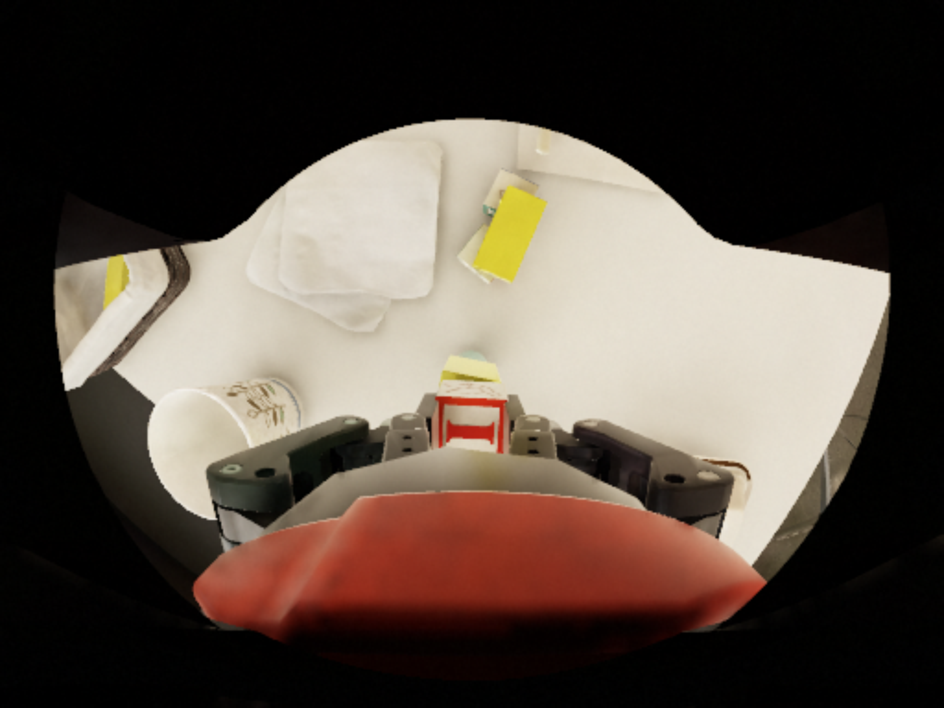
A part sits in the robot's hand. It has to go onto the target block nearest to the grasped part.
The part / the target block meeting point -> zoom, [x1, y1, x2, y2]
[390, 310, 580, 500]
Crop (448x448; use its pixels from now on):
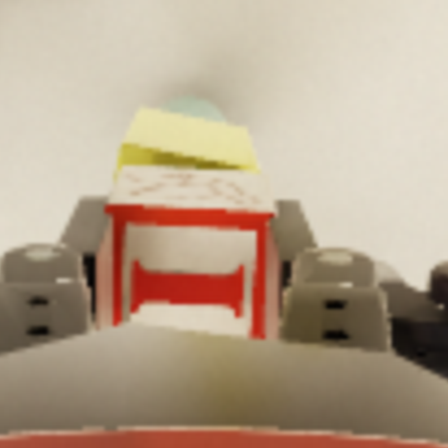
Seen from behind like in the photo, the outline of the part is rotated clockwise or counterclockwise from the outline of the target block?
counterclockwise
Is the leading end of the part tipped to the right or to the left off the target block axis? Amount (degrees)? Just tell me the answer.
right, 1 degree
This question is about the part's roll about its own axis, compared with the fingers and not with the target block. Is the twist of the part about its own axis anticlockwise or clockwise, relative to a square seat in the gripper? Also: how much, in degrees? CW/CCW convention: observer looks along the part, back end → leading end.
clockwise, 2 degrees
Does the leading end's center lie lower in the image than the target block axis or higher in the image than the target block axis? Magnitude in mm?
lower, 2.2 mm
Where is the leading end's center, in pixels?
(191, 239)
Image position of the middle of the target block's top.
(177, 224)
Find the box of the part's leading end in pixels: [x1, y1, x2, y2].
[116, 164, 269, 311]
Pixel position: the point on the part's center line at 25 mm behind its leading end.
(188, 280)
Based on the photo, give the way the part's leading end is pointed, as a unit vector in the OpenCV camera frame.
[0.03, -0.16, 0.99]
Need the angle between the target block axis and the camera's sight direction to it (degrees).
14 degrees
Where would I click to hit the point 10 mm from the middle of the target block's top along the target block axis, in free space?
(176, 236)
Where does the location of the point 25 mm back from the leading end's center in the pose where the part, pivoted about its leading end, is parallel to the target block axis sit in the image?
(191, 275)
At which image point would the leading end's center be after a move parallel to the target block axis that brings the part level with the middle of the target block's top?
(191, 235)
